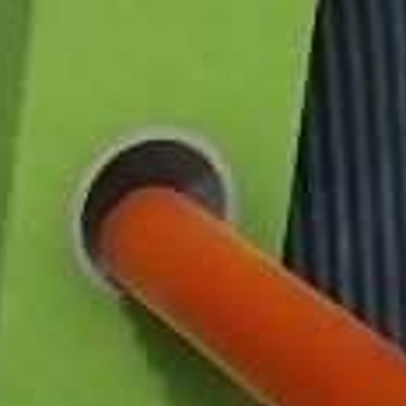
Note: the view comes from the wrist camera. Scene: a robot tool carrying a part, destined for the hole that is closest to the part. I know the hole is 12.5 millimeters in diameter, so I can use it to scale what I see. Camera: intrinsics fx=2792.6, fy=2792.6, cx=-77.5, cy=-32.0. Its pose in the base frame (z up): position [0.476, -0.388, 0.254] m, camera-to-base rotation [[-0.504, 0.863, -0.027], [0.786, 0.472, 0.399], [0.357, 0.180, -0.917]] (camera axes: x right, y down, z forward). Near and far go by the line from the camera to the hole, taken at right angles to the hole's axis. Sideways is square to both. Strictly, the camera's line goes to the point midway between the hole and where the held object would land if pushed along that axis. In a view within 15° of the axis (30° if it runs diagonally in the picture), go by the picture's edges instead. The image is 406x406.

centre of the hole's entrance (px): (154, 216)
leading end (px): (149, 237)
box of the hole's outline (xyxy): [81, 138, 225, 293]
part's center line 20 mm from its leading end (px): (249, 314)
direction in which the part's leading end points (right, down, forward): [-0.28, -0.19, 0.94]
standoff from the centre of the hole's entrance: 1.1 mm
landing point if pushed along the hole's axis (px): (143, 233)
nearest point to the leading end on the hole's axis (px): (160, 220)
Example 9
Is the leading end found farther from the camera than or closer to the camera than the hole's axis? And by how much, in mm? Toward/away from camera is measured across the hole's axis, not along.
0.1 mm closer
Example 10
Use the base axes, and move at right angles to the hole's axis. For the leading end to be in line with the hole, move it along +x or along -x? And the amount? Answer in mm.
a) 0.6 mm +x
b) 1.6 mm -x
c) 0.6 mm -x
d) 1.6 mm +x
b
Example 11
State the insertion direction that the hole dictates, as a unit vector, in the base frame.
[0.00, 0.00, -1.00]
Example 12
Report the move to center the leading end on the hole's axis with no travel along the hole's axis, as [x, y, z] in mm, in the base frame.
[-1.6, 0.1, 0.0]
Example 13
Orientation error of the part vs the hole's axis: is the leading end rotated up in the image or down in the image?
up
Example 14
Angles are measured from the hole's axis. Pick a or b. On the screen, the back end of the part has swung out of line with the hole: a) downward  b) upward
a
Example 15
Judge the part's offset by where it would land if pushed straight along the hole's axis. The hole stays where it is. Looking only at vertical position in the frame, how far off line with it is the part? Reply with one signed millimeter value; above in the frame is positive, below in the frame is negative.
-1.6 mm
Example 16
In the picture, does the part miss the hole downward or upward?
It misses downward in the picture.
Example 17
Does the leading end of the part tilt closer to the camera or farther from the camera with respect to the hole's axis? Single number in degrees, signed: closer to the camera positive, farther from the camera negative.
-4
